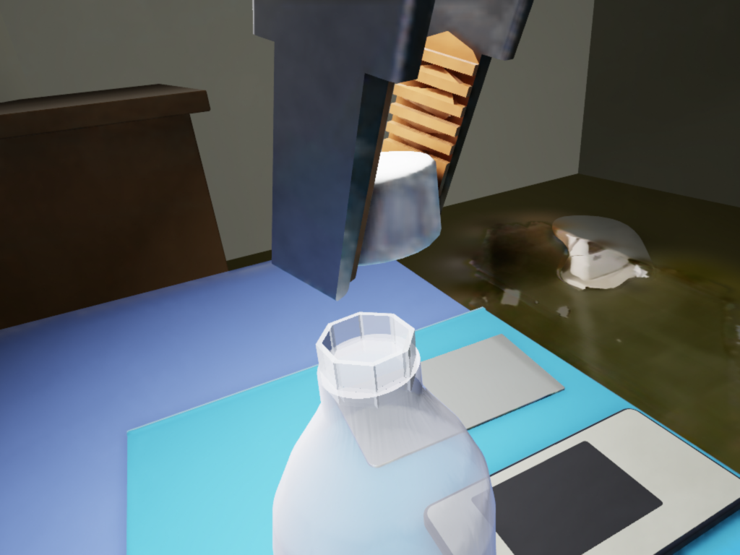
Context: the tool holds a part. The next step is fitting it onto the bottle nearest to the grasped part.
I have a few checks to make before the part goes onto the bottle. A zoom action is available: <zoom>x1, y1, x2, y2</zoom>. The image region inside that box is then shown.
<zoom>250, 180, 540, 470</zoom>
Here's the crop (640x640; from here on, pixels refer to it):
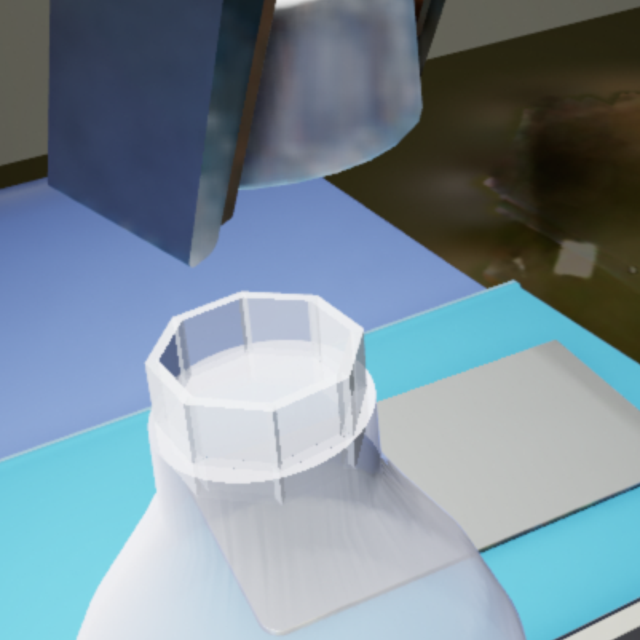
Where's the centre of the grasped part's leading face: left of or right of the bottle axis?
Right
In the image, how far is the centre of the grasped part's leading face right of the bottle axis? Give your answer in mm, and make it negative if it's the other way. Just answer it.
3.8
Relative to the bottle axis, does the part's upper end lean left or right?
Left
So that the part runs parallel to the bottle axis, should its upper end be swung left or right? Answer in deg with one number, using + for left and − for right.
-2
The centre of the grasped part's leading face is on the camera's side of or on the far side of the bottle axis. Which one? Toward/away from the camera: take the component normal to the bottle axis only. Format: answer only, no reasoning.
Camera's side
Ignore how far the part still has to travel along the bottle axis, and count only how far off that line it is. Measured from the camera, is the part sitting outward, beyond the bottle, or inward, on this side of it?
Inward
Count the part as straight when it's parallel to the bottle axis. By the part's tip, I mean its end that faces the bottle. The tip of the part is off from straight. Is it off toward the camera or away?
toward
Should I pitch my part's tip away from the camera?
Yes.
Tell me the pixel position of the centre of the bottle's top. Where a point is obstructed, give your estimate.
(255, 344)
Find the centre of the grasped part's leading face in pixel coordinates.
(268, 132)
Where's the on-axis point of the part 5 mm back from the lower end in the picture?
(261, 83)
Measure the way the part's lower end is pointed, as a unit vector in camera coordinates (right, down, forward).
[0.14, 0.90, 0.40]
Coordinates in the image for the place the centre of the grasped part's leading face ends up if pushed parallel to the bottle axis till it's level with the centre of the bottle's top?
(291, 359)
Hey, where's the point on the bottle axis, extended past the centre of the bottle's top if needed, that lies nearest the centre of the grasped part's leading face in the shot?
(229, 124)
